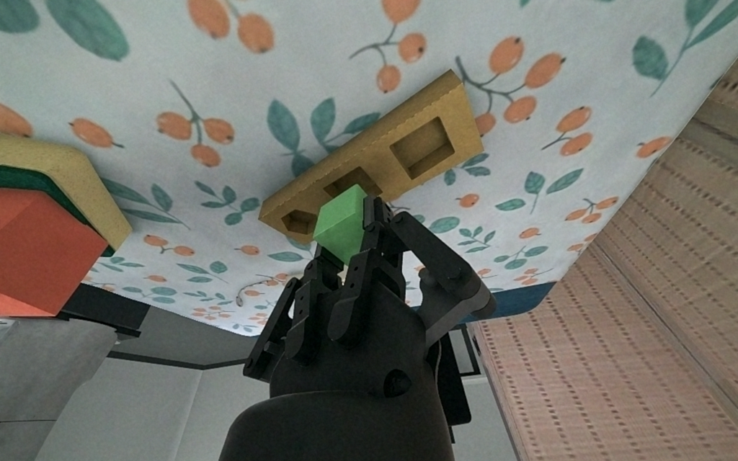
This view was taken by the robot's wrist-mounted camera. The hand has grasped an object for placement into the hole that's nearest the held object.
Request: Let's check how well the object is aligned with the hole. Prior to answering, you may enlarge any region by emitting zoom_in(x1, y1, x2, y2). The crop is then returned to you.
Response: zoom_in(260, 120, 410, 270)
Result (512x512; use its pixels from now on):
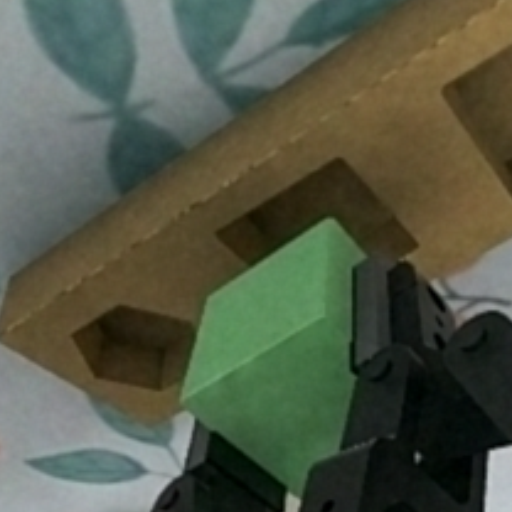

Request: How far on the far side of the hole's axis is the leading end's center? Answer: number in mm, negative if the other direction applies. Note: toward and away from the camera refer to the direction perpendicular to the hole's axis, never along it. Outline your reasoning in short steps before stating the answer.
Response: Leading end at (317, 311), hole at (322, 244)
Gap along the axis ≈ 20.7 mm
Pushed straight in, it lands at (314, 251)
Its miss has a component of 7.0 px away from the camera
Scale that way ≈ 2.95 px/mm
Offset = 7.0 / 2.95 = 2.4 mm
Answer: 2.4

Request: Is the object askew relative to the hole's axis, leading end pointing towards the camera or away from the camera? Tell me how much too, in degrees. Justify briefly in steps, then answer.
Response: If it were straight, the object would be seen about 47° from end-on
It's seen about 35° from end-on
Its tail end leans 47 - 35 = 12° towards the camera, so its leading end points away from the camera
Answer: away, 12°

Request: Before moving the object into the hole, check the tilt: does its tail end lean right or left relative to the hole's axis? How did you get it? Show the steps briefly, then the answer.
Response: Leading end at (317, 311)
30 mm back along its center line: (310, 394)
If it were straight, that would be at (321, 413)
The difference has a component of 10.0 px left
At about 4.72 px/mm, that's 10.0 / 4.72 = 2.1 mm
Its tail end leans asin(2.1 / 30) = 4° that way, so its leading end points right
Answer: left

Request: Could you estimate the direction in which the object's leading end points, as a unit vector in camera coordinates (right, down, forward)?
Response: [-0.01, -0.64, 0.77]

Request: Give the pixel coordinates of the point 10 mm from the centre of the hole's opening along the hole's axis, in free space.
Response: (323, 272)

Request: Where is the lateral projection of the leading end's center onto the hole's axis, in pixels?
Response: (325, 303)

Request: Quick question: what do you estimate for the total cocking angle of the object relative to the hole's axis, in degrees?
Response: 12°
